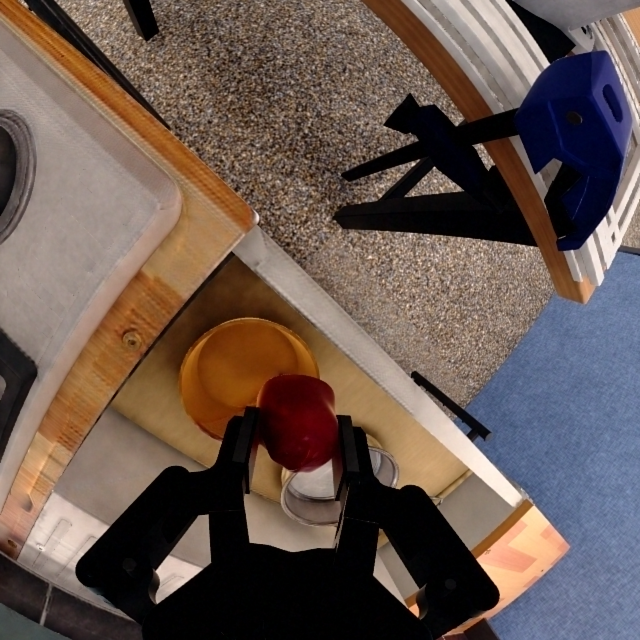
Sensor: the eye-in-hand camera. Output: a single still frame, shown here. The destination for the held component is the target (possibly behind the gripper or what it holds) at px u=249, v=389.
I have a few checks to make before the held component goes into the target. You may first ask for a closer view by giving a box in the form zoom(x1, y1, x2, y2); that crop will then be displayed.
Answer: zoom(140, 230, 470, 560)
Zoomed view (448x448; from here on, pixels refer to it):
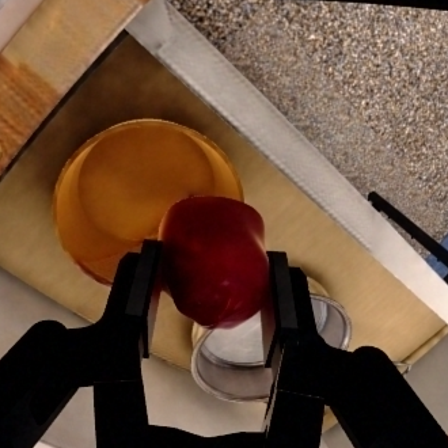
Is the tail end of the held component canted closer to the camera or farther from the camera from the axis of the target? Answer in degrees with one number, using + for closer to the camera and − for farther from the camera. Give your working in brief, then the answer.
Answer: Leading end at (210, 235)
30 mm back along its center line: (219, 291)
If it were straight, that would be at (227, 279)
The difference has a component of 10.6 px farther from the camera
At about 2.28 px/mm, that's 10.6 / 2.28 = 4.6 mm
Its tail end leans asin(4.6 / 30) = 9° that way, so its leading end points closer to the camera
=> -9
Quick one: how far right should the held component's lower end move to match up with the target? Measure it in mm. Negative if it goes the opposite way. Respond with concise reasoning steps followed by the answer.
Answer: Leading end at (210, 235), target at (149, 216)
Gap along the axis ≈ 18.2 mm
Pushed straight in, it lands at (202, 214)
Its miss has a component of 52.0 px right
Scale that way ≈ 2.35 px/mm
Offset = 52.0 / 2.35 = 22.1 mm
=> -22.1
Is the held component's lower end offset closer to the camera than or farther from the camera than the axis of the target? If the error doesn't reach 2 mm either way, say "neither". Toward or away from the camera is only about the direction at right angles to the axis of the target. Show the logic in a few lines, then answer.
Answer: Leading end at (210, 235), target at (149, 216)
Gap along the axis ≈ 18.2 mm
Pushed straight in, it lands at (202, 214)
Its miss has a component of 10.4 px farther from the camera
Scale that way ≈ 2.07 px/mm
Offset = 10.4 / 2.07 = 5.0 mm
=> farther
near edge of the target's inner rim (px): (125, 129)
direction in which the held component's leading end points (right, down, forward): [-0.16, -0.44, 0.88]
